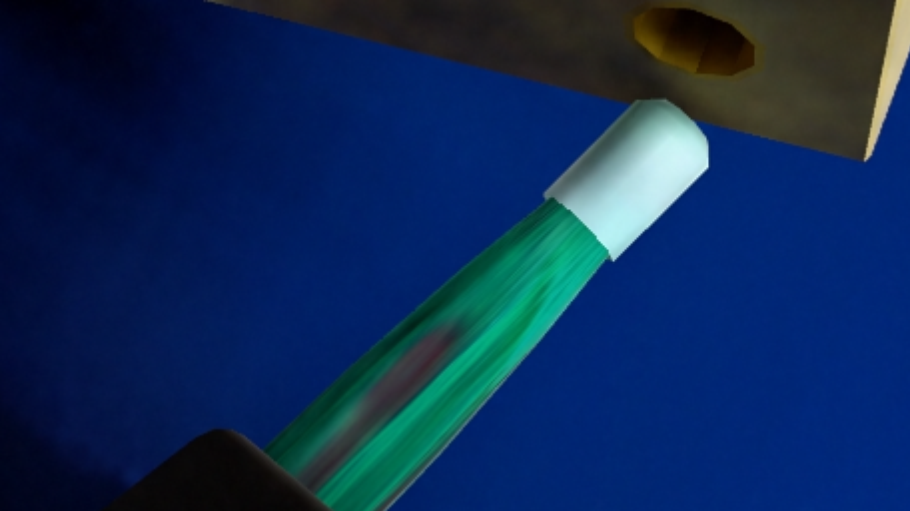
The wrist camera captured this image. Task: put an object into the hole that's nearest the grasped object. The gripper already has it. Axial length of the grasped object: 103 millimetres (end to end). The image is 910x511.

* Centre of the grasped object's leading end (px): (685, 120)
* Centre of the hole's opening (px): (693, 42)
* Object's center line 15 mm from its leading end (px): (492, 312)
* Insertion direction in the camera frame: [0.38, -0.91, 0.14]
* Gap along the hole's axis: 1.9 mm
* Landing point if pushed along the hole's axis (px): (697, 89)
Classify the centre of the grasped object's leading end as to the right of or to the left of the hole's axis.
Right
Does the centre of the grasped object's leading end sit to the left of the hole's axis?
No
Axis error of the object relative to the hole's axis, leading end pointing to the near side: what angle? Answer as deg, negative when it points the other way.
+10
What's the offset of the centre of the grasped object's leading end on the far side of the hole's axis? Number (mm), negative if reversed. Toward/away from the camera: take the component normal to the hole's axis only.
+5.1
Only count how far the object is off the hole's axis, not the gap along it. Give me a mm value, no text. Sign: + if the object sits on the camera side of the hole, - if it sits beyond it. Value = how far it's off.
-5.1
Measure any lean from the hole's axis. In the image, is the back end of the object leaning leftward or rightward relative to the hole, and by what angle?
Leftward, 24°
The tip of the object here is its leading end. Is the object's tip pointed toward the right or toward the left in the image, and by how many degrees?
Toward the right, 24°
